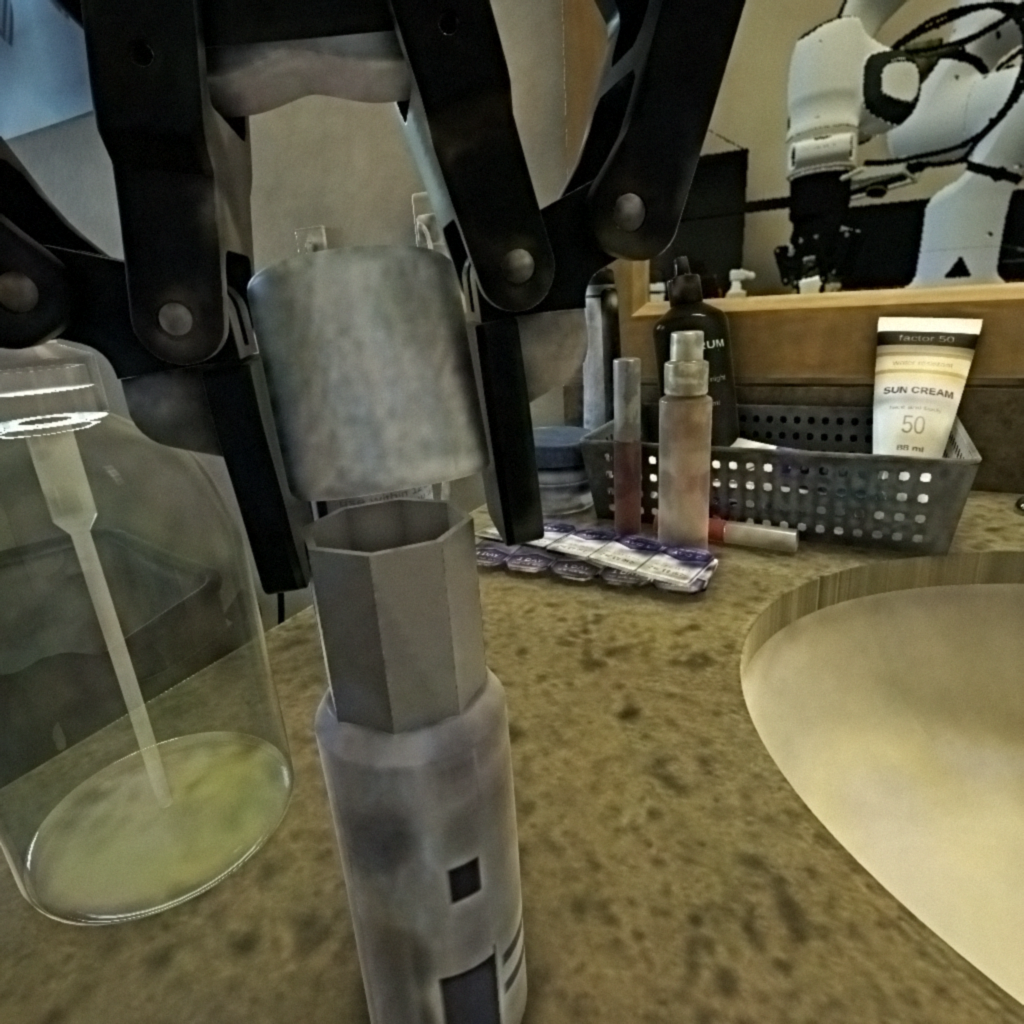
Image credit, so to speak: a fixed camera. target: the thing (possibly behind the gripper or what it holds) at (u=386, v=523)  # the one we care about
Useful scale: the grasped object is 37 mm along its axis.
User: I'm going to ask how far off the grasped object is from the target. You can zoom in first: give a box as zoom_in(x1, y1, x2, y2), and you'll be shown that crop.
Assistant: zoom_in(210, 150, 660, 600)
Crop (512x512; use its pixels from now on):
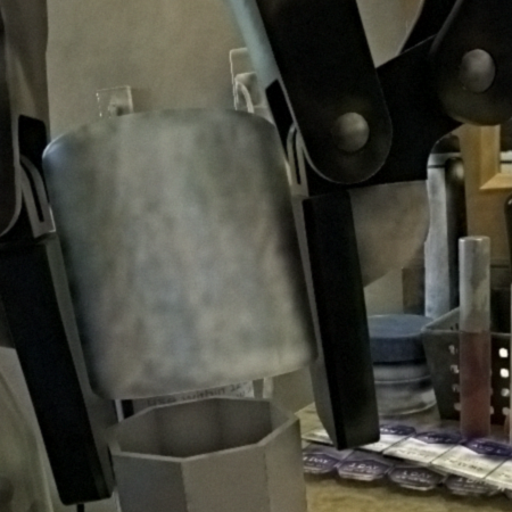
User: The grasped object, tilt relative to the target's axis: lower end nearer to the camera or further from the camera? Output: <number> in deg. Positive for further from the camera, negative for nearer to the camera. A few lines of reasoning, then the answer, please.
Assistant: If it were straight, the grasped object would be seen about 75° from end-on
It's seen about 85° from end-on
Its back end leans 85 - 75 = 10° further from the camera, so its lower end points nearer to the camera
Answer: -10
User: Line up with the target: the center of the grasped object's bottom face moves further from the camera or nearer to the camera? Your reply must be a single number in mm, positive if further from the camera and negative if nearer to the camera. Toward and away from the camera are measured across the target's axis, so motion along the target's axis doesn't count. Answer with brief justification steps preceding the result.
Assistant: Lower end at (211, 379), target at (201, 424)
Gap along the axis ≈ 6.0 mm
Pushed straight on, it lands at (215, 416)
Its miss has a component of 6.3 px further from the camera
Scale that way ≈ 2.01 px/mm
Offset = 6.3 / 2.01 = 3.1 mm
Answer: -3.1
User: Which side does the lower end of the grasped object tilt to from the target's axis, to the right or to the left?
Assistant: Right
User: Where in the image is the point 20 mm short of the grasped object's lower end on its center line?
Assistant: (186, 250)
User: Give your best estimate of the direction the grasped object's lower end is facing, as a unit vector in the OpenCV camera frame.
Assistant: [0.15, 0.98, 0.15]
